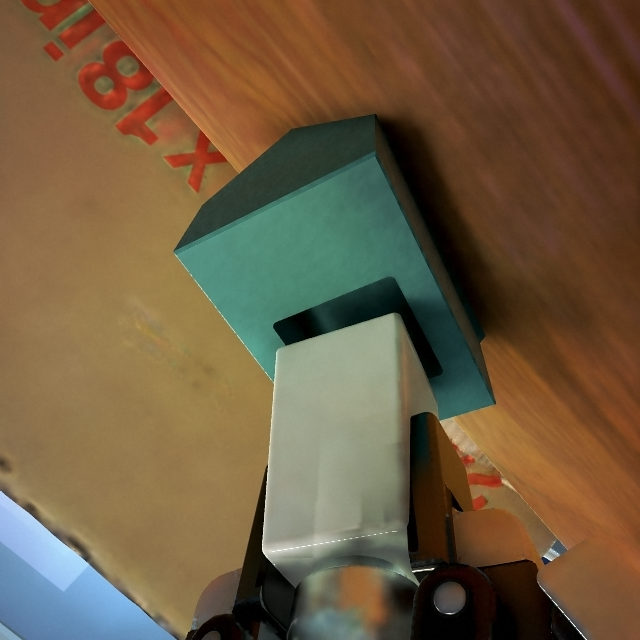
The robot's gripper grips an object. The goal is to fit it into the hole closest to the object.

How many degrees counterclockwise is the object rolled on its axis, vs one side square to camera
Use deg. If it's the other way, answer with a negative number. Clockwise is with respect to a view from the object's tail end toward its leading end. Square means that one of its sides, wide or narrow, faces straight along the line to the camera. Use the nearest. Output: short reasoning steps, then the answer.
Across its leading end, its midline runs from [302, 390] to [419, 357]
Square to the camera, that would run from [296, 374] to [422, 375]
So it's rolled about 21° counterclockwise
Answer: 21
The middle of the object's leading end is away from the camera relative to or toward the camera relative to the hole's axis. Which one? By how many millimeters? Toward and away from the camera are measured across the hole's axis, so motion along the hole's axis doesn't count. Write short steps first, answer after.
Leading end at [359, 374], hole at [359, 349]
Gap along the axis ≈ 4.7 mm
Pushed straight in, it lands at [359, 363]
Its miss has a component of 14.4 px away from the camera
Scale that way ≈ 2.73 px/mm
Offset = 14.4 / 2.73 = 5.3 mm
Answer: away, 5.3 mm
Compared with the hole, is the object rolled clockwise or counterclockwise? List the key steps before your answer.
Across its leading end, its midline runs from [302, 390] to [419, 357]
Matched to the hole, that would run from [304, 393] to [418, 354]
So it's rolled about 5° clockwise
Answer: clockwise
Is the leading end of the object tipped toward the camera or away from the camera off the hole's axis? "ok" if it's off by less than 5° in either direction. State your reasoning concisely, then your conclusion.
If it were straight, the object would be seen about 42° from end-on
It's seen about 43° from end-on
Its tail end leans 43 - 42 = 1° away from the camera, so its leading end points toward the camera
Answer: ok
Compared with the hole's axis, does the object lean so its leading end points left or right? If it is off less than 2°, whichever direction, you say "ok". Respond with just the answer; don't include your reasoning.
ok
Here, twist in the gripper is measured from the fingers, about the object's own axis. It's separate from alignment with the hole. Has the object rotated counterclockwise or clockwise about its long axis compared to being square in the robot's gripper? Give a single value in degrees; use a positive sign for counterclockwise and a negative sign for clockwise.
-6
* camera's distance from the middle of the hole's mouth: 14.8 cm
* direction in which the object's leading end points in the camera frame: [0.06, -0.60, 0.80]
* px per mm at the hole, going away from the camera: 2.8
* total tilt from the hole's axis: 2°
